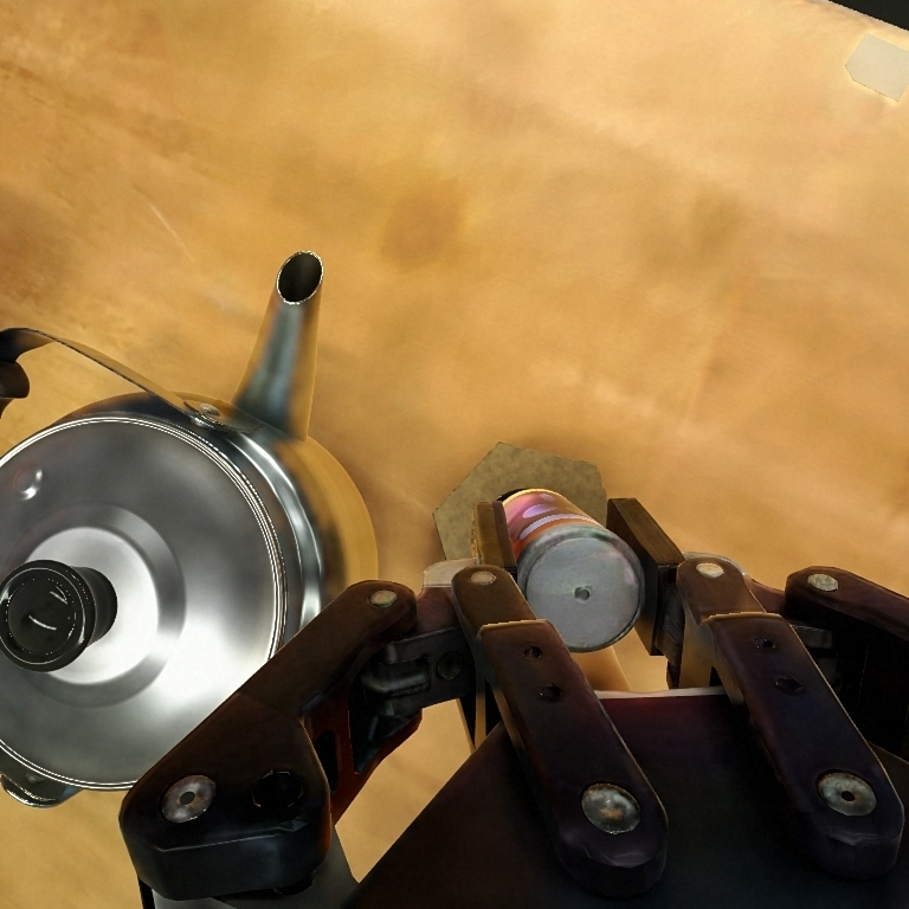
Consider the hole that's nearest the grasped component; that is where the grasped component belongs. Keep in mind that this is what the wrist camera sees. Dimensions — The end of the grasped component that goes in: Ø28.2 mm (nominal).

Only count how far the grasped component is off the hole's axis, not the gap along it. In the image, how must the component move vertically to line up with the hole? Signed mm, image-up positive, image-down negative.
-1.6 mm

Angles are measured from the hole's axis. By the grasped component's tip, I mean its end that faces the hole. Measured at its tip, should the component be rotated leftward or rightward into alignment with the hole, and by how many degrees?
Rightward, 8°

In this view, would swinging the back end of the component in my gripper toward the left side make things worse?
No

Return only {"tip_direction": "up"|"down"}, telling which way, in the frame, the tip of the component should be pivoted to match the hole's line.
{"tip_direction": "down"}

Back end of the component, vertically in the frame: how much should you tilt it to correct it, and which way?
9°, up

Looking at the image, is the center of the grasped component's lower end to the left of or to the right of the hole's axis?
right

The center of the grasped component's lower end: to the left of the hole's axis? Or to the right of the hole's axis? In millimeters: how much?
right, 2.5 mm
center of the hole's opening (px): [527, 537]
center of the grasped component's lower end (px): [535, 534]
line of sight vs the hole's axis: 4°
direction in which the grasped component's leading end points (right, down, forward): [-0.02, -0.11, 0.99]
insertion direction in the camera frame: [0.13, 0.05, 0.99]

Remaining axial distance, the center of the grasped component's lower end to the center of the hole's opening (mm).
Hard to tell when looking along the axis: probably 0 to 13 mm. A look from the side would help.
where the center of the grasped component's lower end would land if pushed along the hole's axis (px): [536, 531]
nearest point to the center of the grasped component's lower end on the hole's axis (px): [527, 539]
